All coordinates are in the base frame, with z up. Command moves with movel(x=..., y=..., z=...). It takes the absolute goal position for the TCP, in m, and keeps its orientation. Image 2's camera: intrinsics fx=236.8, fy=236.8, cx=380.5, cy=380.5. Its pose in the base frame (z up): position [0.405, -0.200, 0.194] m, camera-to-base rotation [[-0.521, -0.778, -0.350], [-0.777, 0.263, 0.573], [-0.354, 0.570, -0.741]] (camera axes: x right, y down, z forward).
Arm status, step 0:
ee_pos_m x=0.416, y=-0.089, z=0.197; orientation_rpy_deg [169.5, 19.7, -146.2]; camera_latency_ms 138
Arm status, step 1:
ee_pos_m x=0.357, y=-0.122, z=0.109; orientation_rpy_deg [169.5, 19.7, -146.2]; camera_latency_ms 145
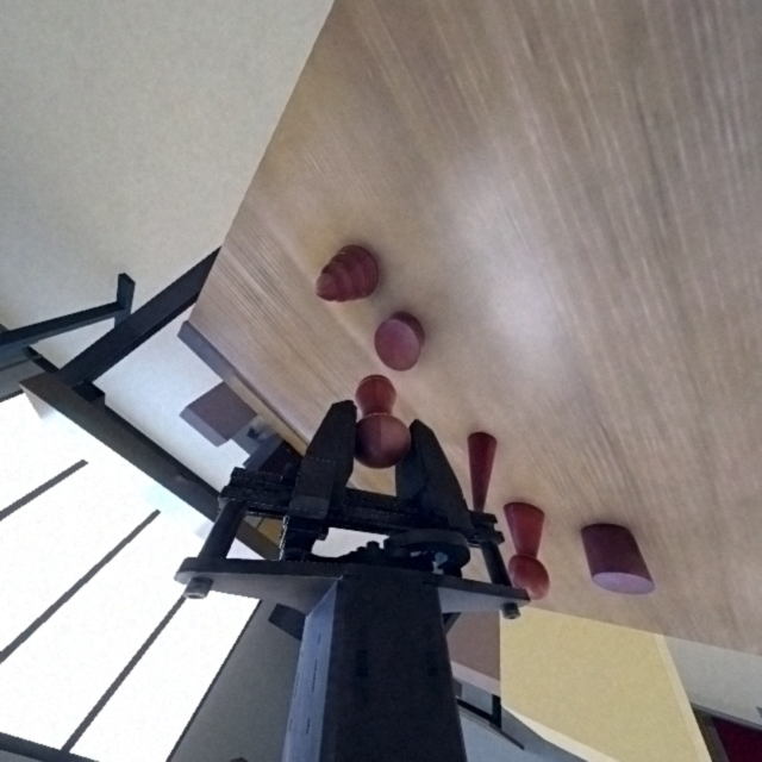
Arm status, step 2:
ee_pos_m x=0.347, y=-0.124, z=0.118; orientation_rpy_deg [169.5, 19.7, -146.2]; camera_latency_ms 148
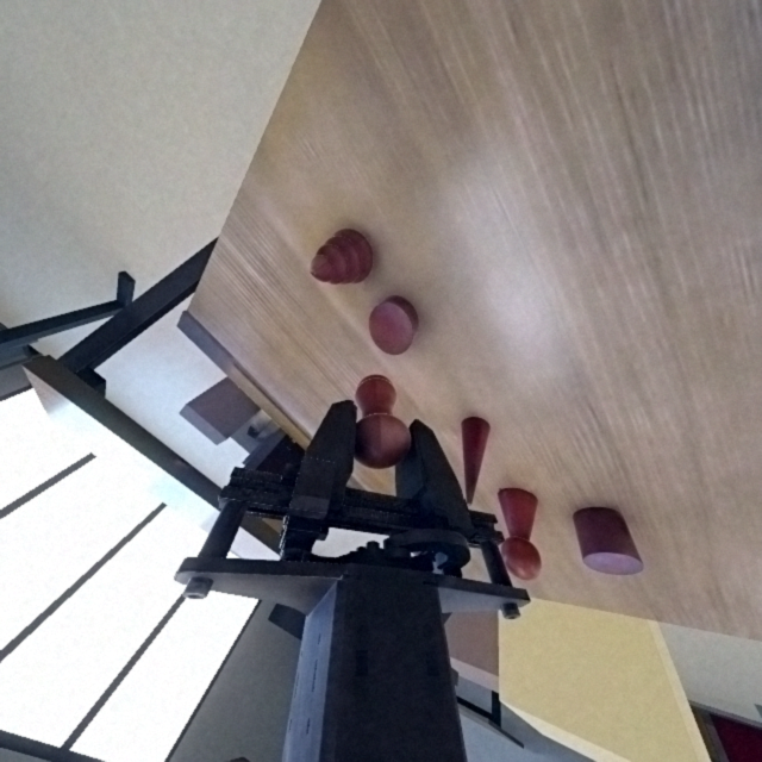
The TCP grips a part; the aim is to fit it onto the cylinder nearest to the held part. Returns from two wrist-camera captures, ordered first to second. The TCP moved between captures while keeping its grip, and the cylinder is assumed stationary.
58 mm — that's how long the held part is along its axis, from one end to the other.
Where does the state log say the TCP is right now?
x=0.347, y=-0.124, z=0.118

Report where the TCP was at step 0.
x=0.416, y=-0.089, z=0.197
